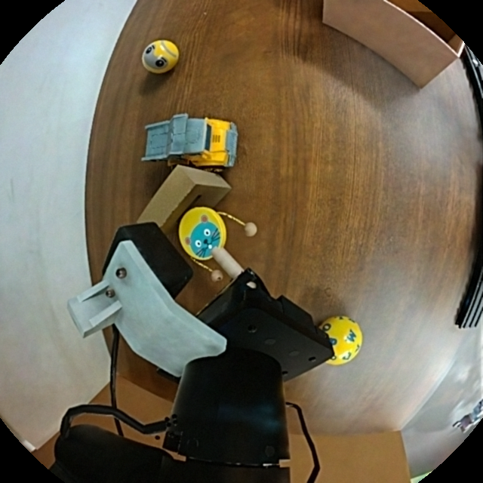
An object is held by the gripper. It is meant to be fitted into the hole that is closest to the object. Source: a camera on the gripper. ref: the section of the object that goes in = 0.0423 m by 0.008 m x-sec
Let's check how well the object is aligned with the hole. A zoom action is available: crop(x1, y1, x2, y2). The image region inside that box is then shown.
crop(150, 170, 290, 310)
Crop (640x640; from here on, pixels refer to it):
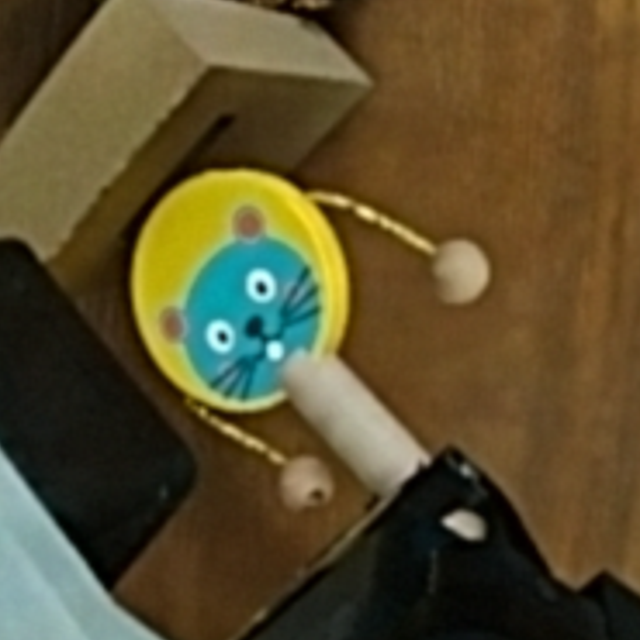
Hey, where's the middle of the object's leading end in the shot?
(162, 210)
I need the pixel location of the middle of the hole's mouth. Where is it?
(169, 184)
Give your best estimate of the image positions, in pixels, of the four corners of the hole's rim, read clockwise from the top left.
(220, 114), (238, 114), (125, 246), (104, 251)
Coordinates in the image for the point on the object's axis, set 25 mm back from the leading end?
(232, 288)
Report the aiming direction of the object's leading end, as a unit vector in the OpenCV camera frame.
[-0.68, -0.71, 0.16]
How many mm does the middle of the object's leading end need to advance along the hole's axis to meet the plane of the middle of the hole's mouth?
3.0 mm
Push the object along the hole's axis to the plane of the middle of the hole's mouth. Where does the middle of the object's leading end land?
(154, 201)
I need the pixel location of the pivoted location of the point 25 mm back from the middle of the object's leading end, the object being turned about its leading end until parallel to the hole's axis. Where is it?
(233, 292)
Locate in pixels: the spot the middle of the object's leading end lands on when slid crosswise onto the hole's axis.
(177, 193)
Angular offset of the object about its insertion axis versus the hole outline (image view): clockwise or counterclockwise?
counterclockwise
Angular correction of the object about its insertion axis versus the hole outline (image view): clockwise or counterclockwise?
clockwise
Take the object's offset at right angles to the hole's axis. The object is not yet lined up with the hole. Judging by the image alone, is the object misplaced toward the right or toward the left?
Toward the left
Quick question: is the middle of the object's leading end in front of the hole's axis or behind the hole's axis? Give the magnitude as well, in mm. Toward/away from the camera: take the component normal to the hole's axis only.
Unclear from this view: probably between 2.0 mm in front and 9.0 mm behind. I'd look again from closer, or from another side.
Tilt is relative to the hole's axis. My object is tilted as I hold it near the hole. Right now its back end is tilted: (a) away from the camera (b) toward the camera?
b
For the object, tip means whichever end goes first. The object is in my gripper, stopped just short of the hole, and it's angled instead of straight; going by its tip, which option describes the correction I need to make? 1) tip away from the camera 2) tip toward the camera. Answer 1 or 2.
2
